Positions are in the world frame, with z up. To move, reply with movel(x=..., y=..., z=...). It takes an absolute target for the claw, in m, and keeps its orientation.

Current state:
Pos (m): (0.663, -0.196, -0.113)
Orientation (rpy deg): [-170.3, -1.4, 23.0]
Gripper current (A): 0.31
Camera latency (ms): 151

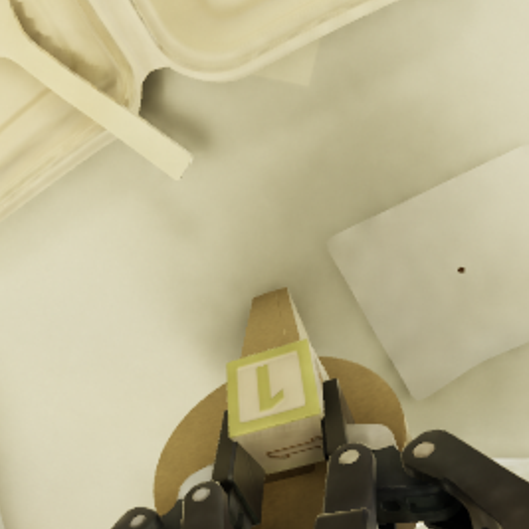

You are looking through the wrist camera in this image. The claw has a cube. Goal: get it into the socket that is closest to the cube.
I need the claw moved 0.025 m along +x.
movel(x=0.688, y=-0.196, z=-0.113)
